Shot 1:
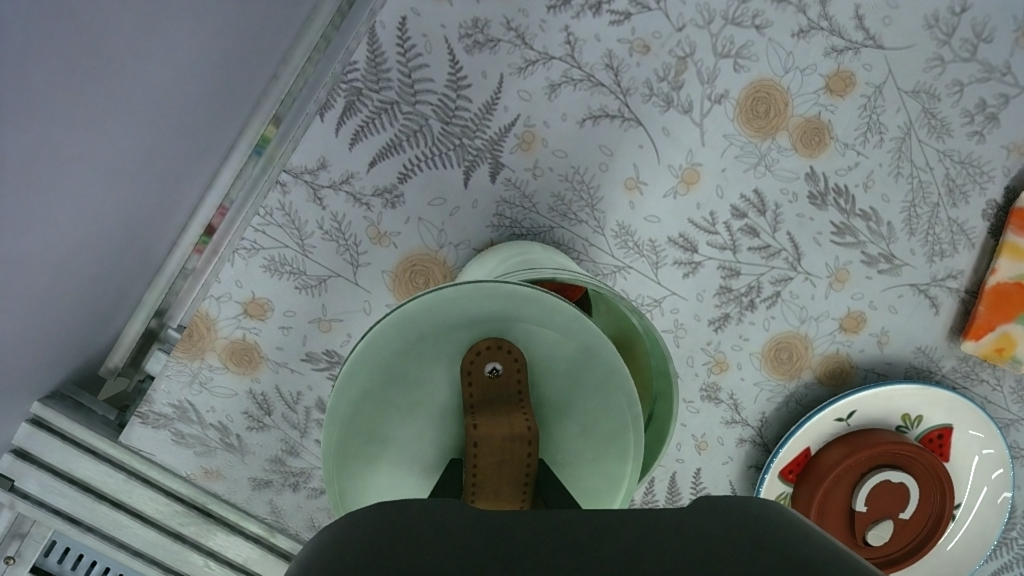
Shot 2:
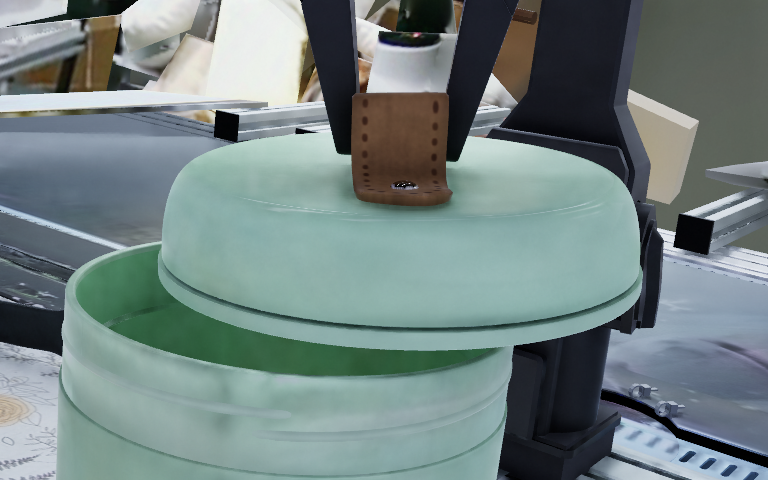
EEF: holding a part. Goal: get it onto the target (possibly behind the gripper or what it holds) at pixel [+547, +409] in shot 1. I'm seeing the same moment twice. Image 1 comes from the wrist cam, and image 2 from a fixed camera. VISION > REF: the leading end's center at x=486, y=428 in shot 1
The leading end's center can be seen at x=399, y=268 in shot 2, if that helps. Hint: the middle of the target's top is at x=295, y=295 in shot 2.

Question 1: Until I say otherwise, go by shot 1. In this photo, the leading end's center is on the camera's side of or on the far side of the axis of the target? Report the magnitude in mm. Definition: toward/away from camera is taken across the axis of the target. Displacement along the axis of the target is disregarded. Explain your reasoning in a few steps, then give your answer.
Shot 1: leading end at x=486, y=428, target at x=547, y=409
Shot 2: leading end at x=399, y=268, target at x=295, y=295
Let g be the gap along the axis, d the offset away from shot 1's camera, and s the offset to the right in shot 1
s ≈ -24.0 mm
In shot 1 it looks 0.7 mm out along the axis: 0.44 g + 0.89 d + 0.13 s = 0.7
In shot 2 it looks 8.6 mm out along the axis: 0.95 g + 0.3 d - 0.03 s = 8.6
Solving: g = 8.2 mm, d = 0.2 mm
So: far side, 0.2 mm

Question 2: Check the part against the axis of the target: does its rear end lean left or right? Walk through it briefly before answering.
Leading end at x=486, y=428
30 mm back along its center line: x=492, y=474
If it were straight, that would be at x=484, y=475
The difference has a component of 7.7 px right
At about 3.29 px/mm, that's 7.7 / 3.29 = 2.3 mm
Its rear end leans asin(2.3 / 30) = 4° that way, so its leading end points left
So: right
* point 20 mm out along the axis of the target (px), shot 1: x=554, y=434
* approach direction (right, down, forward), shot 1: [-0.05, -0.18, 0.98]
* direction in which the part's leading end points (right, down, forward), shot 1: [-0.12, -0.17, 0.98]
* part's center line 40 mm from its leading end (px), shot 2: x=405, y=99
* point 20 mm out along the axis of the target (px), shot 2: x=302, y=213
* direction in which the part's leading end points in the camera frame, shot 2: [-0.03, 0.97, 0.26]
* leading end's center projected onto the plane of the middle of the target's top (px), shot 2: x=395, y=301
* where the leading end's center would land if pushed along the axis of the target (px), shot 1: x=486, y=417

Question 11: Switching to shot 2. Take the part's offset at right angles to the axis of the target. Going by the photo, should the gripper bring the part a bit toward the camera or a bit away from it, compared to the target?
A bit toward the camera, 3.6 mm.

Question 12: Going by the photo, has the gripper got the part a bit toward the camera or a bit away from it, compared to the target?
A bit away from the camera, 3.6 mm.
